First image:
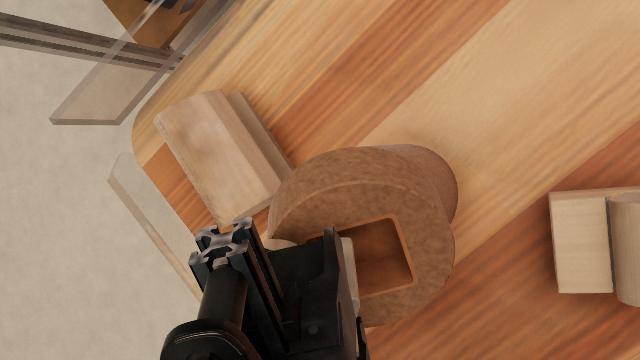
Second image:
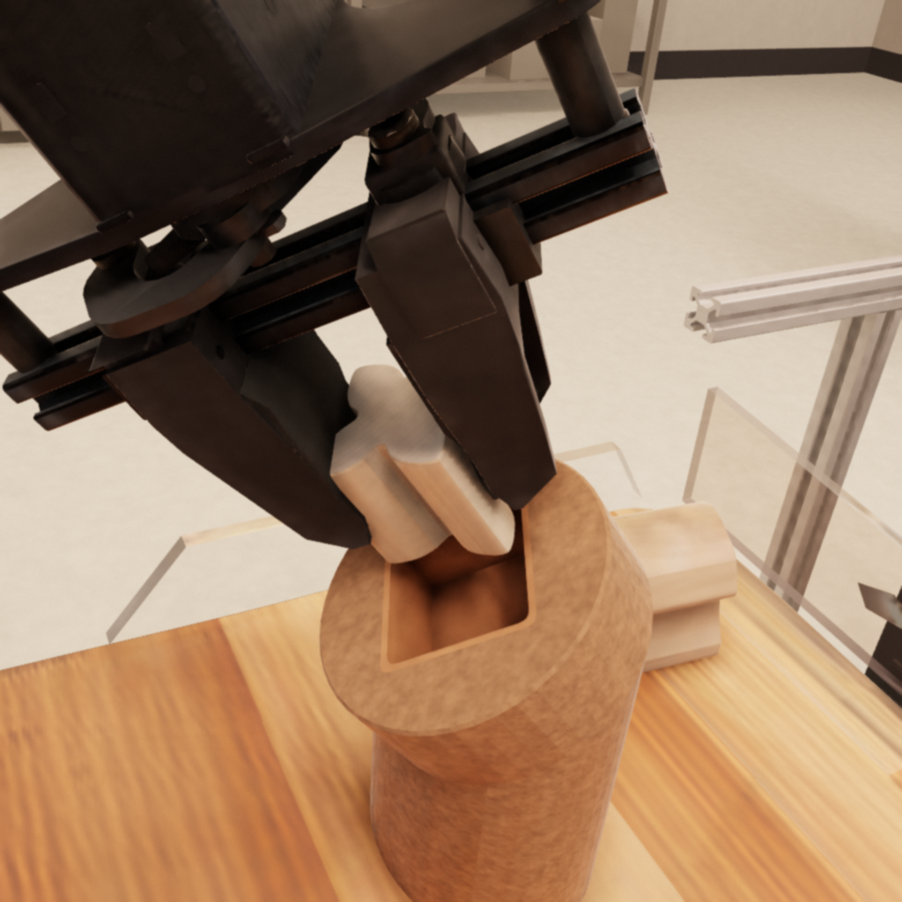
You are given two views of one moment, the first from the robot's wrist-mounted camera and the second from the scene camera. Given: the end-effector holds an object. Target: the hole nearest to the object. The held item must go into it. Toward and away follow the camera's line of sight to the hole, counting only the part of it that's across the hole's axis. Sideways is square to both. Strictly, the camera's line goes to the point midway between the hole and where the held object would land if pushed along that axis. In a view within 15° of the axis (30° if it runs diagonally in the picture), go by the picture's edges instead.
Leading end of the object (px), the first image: (309, 271)
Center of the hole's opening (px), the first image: (360, 262)
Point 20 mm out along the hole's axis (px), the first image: (368, 313)
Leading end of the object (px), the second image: (464, 501)
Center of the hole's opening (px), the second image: (455, 578)
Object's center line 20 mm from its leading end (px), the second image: (407, 427)
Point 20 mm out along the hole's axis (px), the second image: (392, 507)
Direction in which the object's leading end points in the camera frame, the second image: [0.46, 0.62, 0.63]
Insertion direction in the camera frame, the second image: [0.47, 0.61, 0.63]
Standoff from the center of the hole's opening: 1.7 mm
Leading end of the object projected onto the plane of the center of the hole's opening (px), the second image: (468, 507)
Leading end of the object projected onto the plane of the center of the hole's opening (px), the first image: (309, 267)

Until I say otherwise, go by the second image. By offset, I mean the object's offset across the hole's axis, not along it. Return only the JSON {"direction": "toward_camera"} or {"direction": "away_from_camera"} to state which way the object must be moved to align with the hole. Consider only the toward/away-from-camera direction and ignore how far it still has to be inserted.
{"direction": "toward_camera"}

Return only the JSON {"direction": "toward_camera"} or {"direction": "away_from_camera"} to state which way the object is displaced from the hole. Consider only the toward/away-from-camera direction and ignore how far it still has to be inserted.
{"direction": "away_from_camera"}

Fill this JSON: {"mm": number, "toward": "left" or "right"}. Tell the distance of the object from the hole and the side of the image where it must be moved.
{"mm": 9.4, "toward": "left"}

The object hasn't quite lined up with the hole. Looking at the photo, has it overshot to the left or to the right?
It has overshot to the right.

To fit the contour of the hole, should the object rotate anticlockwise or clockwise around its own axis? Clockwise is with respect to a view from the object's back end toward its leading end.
Anticlockwise

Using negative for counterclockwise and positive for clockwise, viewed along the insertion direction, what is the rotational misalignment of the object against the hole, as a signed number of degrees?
+17°

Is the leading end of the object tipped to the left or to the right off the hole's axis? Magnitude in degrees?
Left, 1 deg

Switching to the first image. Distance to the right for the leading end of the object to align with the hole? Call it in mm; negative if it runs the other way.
+14.5

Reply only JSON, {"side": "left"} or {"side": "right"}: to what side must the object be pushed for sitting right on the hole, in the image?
{"side": "right"}
